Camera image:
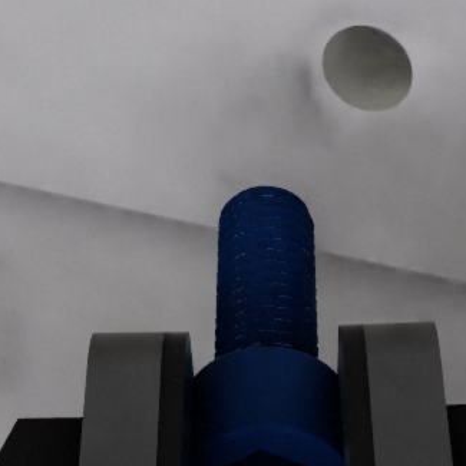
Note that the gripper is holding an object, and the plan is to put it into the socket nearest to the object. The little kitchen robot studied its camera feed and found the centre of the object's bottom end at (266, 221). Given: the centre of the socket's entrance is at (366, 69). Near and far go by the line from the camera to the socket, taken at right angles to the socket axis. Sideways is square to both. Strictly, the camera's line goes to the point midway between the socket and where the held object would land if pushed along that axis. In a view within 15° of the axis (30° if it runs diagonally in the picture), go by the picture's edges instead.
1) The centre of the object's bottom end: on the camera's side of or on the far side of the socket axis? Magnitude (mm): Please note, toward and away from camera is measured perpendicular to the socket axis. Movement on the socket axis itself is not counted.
Far side, 1.3 mm
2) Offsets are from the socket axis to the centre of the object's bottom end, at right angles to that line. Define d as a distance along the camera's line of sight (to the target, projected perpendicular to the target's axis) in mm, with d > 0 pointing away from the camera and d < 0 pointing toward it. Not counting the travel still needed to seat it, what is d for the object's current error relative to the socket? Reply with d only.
1.3
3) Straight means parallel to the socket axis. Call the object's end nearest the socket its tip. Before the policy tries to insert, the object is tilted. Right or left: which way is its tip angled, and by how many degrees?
Left, 24 degrees
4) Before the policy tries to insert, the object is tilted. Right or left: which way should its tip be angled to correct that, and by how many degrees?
Right, 24 degrees
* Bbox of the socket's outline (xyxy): [322, 27, 411, 111]
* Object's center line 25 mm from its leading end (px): (266, 455)
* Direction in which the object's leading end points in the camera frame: [-0.01, -0.60, 0.80]
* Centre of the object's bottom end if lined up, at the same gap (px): (264, 204)
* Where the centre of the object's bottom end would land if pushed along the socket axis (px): (367, 85)
